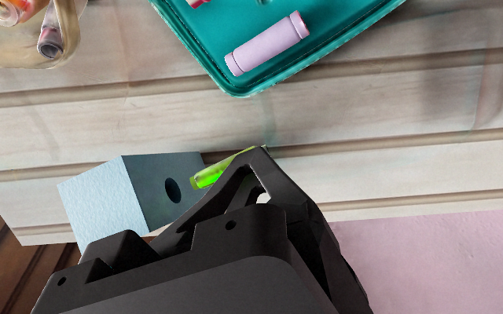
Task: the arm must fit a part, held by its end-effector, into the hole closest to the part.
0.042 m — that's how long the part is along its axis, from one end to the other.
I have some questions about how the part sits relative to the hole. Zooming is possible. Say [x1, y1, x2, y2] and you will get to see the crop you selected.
[130, 120, 260, 250]
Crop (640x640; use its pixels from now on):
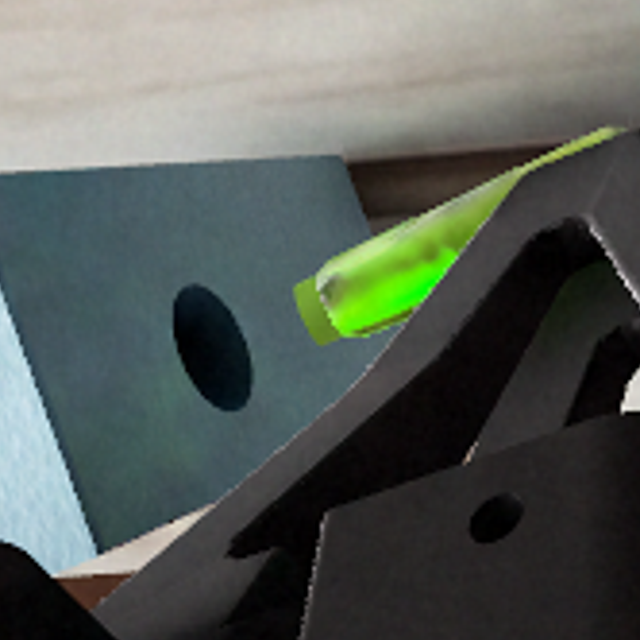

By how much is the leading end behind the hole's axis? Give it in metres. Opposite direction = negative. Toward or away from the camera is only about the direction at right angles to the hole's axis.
-0.0063

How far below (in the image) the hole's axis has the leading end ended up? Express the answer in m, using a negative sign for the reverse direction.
0.0006

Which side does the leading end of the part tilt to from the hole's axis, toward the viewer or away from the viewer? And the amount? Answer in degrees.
10 degrees toward

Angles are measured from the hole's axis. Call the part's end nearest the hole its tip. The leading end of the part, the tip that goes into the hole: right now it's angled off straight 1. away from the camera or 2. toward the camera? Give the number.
2

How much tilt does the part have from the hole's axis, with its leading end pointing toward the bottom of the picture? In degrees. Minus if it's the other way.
1
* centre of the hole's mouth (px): [213, 348]
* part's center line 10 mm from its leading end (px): [395, 278]
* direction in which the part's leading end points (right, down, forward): [-0.92, 0.39, 0.09]
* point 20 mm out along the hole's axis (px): [371, 283]

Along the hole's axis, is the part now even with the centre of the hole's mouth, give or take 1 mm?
no
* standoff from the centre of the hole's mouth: 0.0148 m
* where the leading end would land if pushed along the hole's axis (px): [189, 364]
